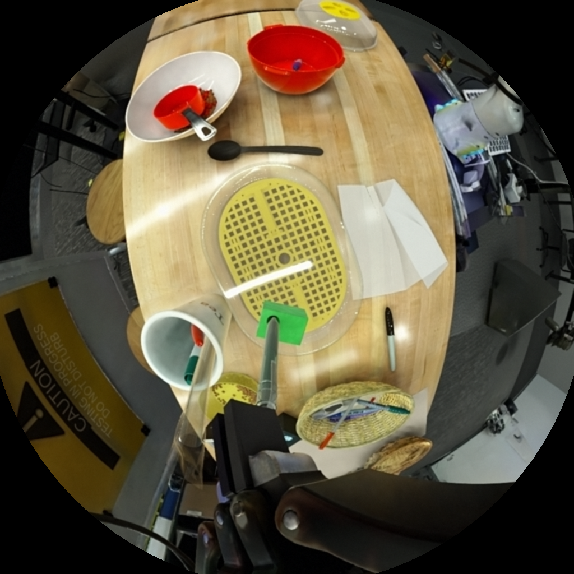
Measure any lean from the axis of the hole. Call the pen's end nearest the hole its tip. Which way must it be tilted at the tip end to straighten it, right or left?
left
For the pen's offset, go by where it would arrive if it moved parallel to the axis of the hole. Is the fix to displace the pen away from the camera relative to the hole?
Yes
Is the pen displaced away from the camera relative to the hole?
No
